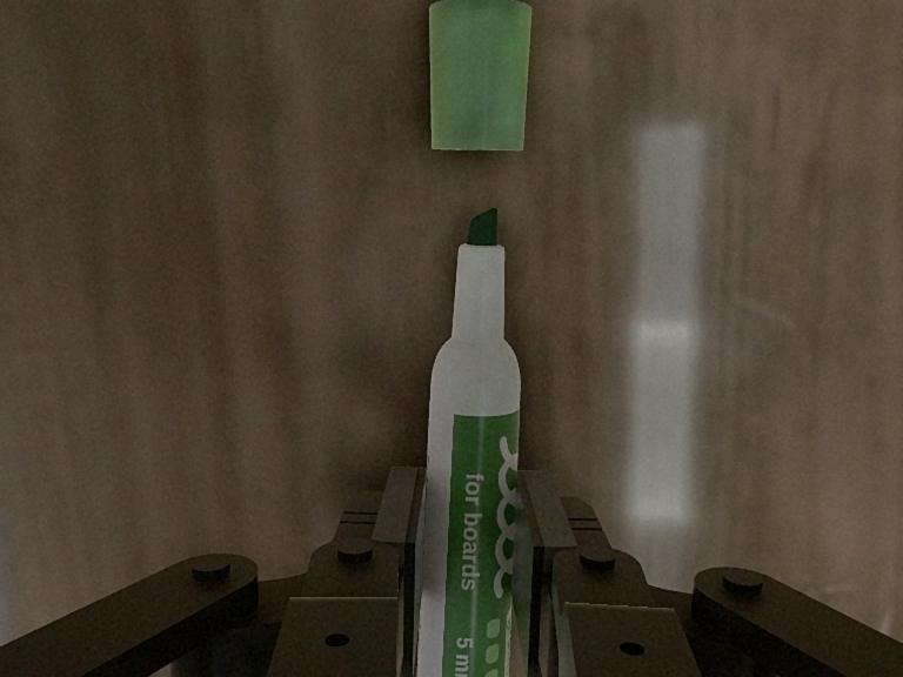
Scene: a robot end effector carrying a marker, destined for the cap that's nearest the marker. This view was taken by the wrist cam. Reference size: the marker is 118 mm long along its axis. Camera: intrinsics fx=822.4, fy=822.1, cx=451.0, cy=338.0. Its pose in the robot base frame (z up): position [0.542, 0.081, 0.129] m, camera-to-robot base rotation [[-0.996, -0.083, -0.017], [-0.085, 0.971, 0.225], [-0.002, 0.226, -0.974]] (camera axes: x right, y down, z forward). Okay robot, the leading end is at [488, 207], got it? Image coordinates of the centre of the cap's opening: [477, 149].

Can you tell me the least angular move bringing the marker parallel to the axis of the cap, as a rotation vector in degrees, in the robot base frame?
[-2, 0, 1]
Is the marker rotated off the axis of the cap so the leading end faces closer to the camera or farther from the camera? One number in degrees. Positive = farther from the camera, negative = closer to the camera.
2
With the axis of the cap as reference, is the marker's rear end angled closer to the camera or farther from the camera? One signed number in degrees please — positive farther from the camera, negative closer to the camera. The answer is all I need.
-2
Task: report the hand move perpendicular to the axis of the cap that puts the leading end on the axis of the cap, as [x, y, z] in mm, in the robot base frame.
[2.0, 0.2, -1.9]
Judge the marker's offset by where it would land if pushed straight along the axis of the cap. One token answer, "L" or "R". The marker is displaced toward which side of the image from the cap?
R
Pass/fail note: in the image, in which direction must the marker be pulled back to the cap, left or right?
Left
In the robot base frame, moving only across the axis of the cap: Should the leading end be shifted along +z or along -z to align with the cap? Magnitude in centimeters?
Hard to tell from this view: probably between 2.4 cm -z and 0.5 cm +z. A closer look or another angle would help.
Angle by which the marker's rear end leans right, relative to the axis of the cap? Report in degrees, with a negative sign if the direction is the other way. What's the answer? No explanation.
-1
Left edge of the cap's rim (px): [449, 149]
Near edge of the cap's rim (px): [477, 149]
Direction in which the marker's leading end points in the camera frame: [0.04, -0.98, -0.18]
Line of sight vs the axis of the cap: 90°
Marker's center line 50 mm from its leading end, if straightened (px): [481, 479]
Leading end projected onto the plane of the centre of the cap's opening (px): [489, 149]
